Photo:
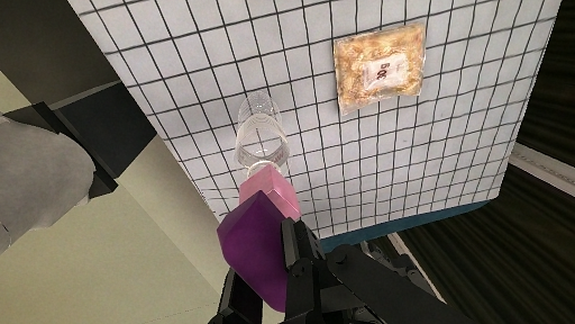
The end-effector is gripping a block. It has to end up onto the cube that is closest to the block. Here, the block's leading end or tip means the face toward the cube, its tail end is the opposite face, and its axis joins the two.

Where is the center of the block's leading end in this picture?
(272, 236)

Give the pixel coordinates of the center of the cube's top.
(271, 215)

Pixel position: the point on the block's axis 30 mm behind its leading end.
(270, 269)

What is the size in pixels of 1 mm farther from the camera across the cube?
1.0

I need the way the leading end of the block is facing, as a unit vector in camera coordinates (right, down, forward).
[-0.02, -0.24, 0.97]

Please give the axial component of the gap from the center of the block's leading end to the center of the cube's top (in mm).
19.1 mm

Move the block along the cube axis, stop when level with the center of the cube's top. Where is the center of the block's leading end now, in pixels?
(270, 215)

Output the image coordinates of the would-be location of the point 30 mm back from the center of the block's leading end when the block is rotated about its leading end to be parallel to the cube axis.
(277, 281)

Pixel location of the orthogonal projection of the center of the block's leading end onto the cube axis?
(273, 236)

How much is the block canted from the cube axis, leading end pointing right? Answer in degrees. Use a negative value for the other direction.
6

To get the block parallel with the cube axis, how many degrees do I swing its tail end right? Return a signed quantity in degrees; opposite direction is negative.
6

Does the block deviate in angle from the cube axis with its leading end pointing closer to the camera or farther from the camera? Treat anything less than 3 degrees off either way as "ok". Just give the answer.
farther

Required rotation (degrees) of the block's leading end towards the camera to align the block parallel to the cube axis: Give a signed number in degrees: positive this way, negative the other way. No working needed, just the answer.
18

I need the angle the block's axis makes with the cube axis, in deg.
19 degrees
